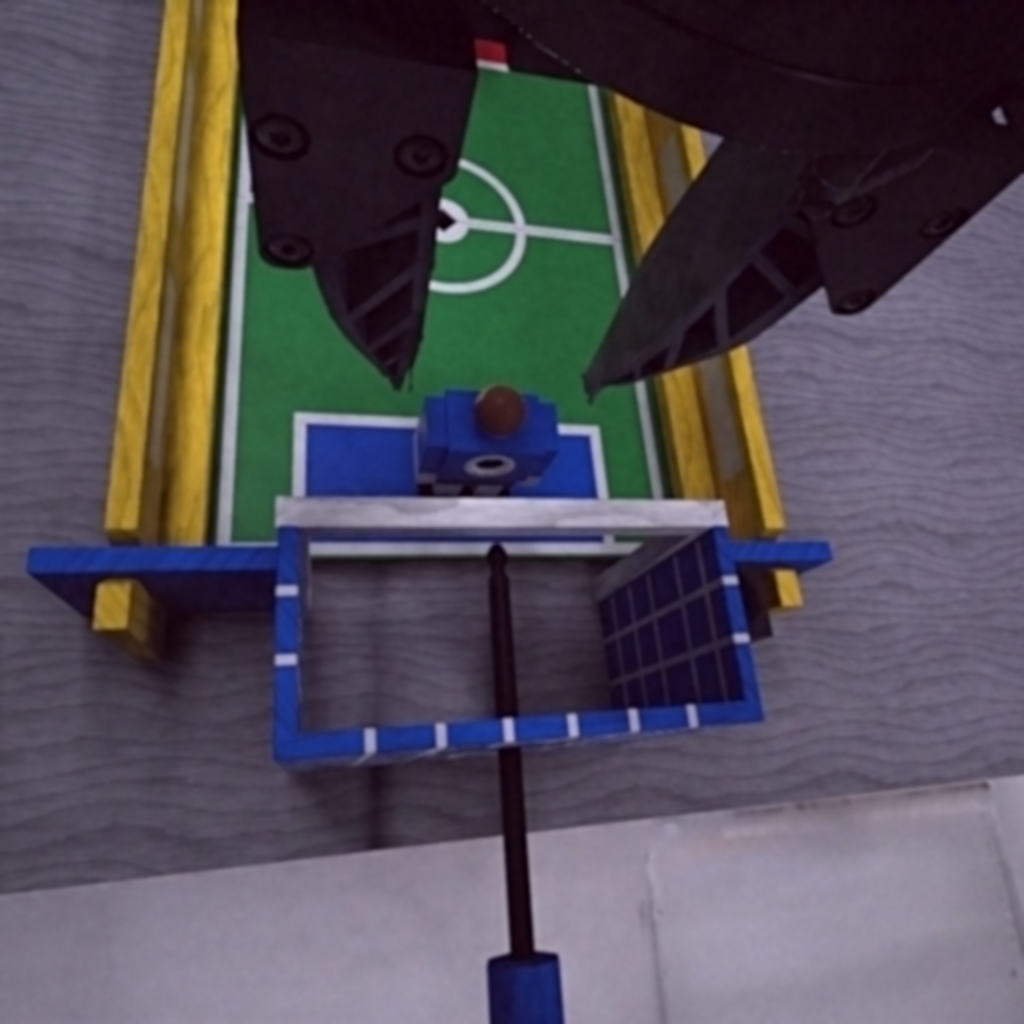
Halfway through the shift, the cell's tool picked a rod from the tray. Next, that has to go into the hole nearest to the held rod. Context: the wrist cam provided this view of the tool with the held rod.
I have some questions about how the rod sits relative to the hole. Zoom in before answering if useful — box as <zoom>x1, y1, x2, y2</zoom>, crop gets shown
<zoom>350, 380, 610, 640</zoom>
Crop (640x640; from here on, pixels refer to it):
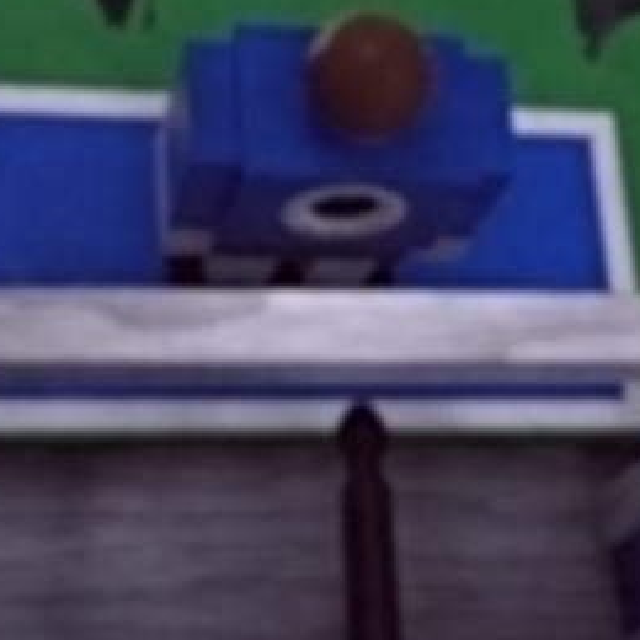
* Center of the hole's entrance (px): (344, 212)
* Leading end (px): (359, 405)
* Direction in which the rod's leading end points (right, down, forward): [-0.07, -0.93, 0.35]
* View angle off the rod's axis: 72°
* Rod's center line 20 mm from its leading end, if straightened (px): (376, 614)
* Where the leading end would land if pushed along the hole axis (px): (345, 218)
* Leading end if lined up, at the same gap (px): (358, 400)
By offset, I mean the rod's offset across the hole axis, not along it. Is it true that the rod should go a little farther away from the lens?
No
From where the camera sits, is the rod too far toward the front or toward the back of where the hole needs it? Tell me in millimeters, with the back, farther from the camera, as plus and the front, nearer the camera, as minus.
+1.5 mm
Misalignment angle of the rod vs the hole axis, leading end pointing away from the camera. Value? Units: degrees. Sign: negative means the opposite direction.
1
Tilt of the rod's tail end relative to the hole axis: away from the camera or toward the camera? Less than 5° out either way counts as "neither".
neither
